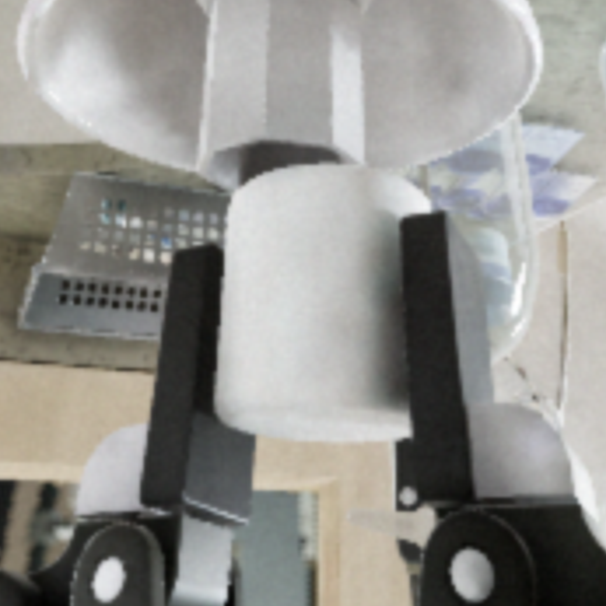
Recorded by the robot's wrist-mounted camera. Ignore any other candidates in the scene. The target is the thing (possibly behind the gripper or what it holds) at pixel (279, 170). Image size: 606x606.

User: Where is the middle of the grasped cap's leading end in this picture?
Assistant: [329, 203]
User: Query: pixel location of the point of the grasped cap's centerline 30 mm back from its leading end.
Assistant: [328, 394]
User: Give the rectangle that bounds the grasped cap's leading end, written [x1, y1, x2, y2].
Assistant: [231, 159, 429, 238]
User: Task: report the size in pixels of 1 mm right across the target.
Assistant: 5.9
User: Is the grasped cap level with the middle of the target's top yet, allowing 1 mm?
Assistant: no
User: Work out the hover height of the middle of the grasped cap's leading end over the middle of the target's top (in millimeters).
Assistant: 4.2 mm
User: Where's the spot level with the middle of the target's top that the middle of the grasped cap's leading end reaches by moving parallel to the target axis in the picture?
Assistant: [329, 179]
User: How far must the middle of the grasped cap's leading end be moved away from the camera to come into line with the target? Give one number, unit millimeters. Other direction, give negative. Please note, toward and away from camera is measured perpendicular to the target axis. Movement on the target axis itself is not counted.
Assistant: -4.0
